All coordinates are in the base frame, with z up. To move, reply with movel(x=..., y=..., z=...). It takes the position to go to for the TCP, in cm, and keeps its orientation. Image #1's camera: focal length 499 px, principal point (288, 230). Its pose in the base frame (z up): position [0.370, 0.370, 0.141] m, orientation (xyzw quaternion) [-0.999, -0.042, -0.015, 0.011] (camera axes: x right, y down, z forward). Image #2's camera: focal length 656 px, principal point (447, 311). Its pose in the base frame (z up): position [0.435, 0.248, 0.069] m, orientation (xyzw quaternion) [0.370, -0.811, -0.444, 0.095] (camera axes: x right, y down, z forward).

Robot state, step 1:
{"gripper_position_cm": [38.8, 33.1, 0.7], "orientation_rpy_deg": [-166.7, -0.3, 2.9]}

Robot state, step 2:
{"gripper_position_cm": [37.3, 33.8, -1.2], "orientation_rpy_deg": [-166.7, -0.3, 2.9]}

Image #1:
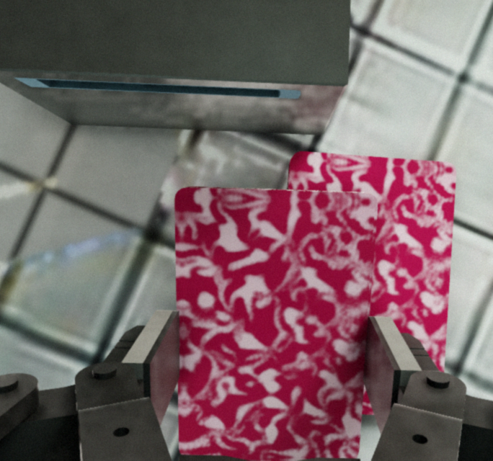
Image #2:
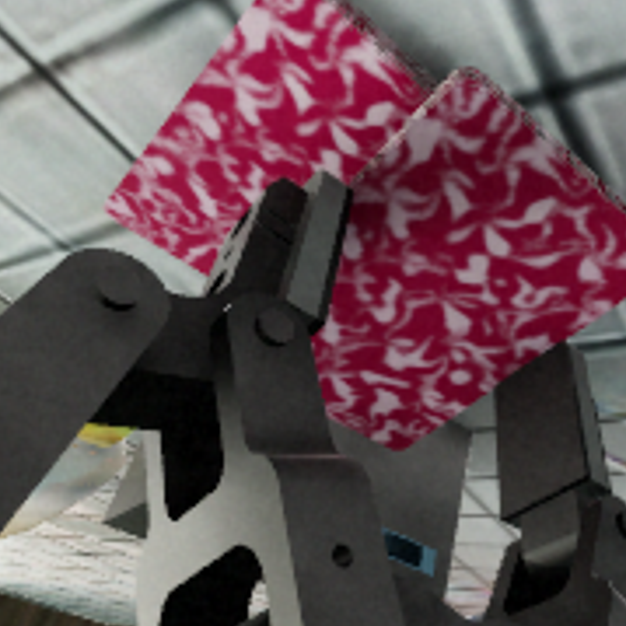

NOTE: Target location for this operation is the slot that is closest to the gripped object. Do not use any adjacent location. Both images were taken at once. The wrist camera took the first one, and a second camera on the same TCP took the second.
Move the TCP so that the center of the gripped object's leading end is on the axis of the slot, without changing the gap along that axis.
movel(x=34.3, y=33.7, z=0.5)
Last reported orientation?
[-166.7, -0.3, 2.9]
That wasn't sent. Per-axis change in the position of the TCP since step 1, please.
[-1.5, 0.7, -1.9]
